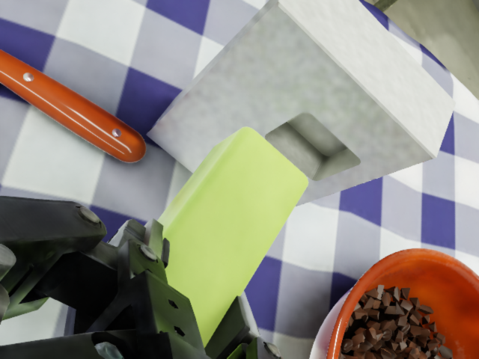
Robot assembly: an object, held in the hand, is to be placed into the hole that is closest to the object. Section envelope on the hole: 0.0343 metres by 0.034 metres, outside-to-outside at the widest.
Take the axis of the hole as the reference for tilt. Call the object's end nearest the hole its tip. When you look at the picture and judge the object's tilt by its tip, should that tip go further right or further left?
The tip should go further left.

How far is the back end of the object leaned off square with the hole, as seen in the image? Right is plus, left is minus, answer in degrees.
-3°

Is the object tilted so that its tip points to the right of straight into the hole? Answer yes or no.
yes

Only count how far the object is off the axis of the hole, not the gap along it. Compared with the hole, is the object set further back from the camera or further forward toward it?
Further forward

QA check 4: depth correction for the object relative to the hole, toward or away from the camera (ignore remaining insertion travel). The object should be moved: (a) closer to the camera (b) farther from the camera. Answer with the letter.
b

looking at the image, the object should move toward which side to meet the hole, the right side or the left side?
the right side

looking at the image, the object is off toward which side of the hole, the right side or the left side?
the left side

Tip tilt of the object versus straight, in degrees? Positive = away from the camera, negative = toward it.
-5°
